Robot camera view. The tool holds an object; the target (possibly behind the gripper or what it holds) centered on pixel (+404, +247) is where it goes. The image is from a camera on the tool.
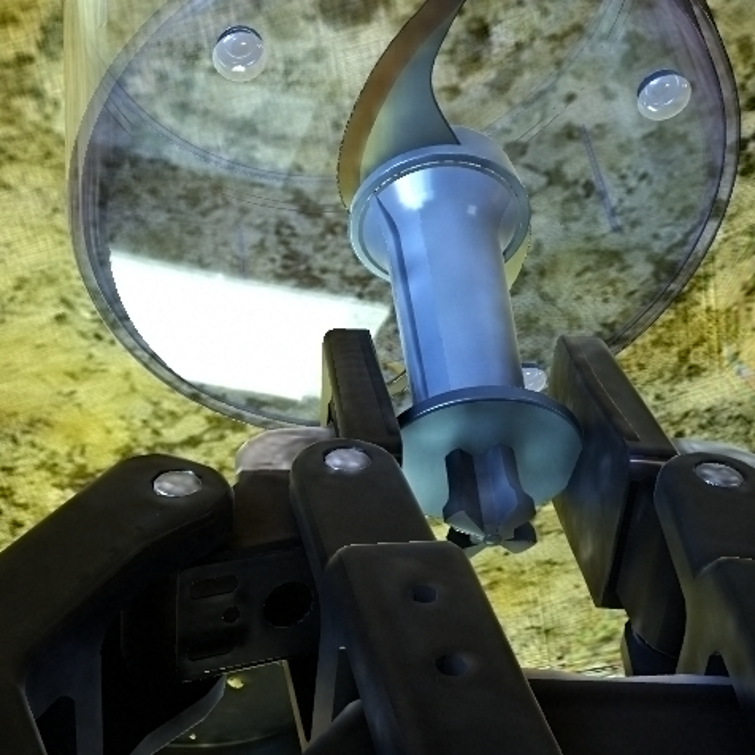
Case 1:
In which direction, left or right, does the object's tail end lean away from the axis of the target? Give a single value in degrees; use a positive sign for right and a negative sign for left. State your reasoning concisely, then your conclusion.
Leading end at (432, 188)
50 mm back along its center line: (472, 424)
If it were straight, that would be at (492, 421)
The difference has a component of 20.5 px left
At about 7.5 px/mm, that's 20.5 / 7.5 = 2.7 mm
Its tail end leans asin(2.7 / 50) = 3° that way, so its leading end points right
Answer: -3
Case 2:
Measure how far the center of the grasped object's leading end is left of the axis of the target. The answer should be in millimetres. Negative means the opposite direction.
-7.0
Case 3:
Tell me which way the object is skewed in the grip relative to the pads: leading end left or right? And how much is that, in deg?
Left, 2°
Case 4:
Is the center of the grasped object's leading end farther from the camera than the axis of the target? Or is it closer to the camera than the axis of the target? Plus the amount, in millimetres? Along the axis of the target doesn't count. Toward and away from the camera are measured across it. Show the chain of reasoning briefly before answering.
Leading end at (432, 188), target at (404, 247)
Gap along the axis ≈ 3.0 mm
Pushed straight on, it lands at (430, 176)
Its miss has a component of 62.4 px closer to the camera
Scale that way ≈ 4.42 px/mm
Offset = 62.4 / 4.42 = 14.1 mm
Answer: Closer, 14.1 mm
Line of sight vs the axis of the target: 43°
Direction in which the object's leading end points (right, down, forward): [0.00, -0.75, 0.66]
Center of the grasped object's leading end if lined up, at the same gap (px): (406, 259)
